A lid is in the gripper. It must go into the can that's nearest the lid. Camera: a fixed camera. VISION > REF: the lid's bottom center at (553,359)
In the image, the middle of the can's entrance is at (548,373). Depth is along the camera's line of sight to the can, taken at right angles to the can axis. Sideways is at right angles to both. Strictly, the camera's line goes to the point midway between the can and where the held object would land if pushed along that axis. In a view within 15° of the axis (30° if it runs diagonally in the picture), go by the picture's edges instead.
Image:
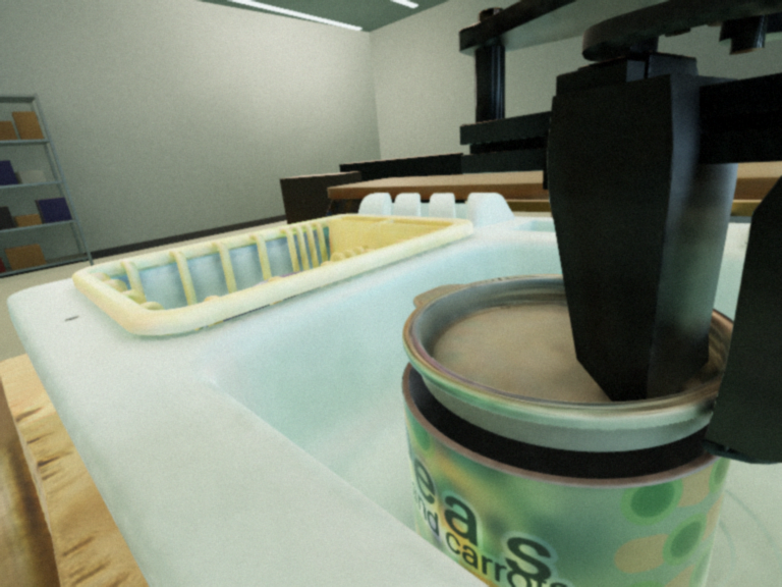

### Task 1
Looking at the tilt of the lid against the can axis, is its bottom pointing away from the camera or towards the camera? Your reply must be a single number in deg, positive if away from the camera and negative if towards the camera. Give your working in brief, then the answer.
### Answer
Bottom at (553,359)
10 mm back along its center line: (555,317)
If it were straight, that would be at (555,316)
The difference has a component of 0.3 px towards the camera
At about 1.8 px/mm, that's 0.3 / 1.8 = 0.2 mm
Its rear end leans asin(0.2 / 10) = 1° that way, so its bottom points away from the camera
=> +1
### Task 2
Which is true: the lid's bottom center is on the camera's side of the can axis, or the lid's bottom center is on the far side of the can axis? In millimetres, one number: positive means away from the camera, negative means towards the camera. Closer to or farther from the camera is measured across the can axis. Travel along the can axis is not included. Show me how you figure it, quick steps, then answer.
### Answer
Bottom at (553,359), can at (548,373)
Gap along the axis ≈ 1.7 mm
Pushed straight in, it lands at (553,365)
Its miss has a component of 7.8 px away from the camera
Scale that way ≈ 2.27 px/mm
Offset = 7.8 / 2.27 = 3.4 mm
=> +3.4
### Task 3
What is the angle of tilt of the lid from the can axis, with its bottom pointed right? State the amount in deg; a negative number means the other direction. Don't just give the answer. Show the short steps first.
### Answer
Bottom at (553,359)
10 mm back along its center line: (555,317)
If it were straight, that would be at (555,316)
The difference has a component of 0.2 px left
At about 5.11 px/mm, that's 0.2 / 5.11 = 0.0 mm
Its rear end leans asin(0.0 / 10) = 0° that way
=> 0
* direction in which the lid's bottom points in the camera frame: [0.10, 0.94, 0.33]
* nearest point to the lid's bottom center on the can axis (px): (548,366)
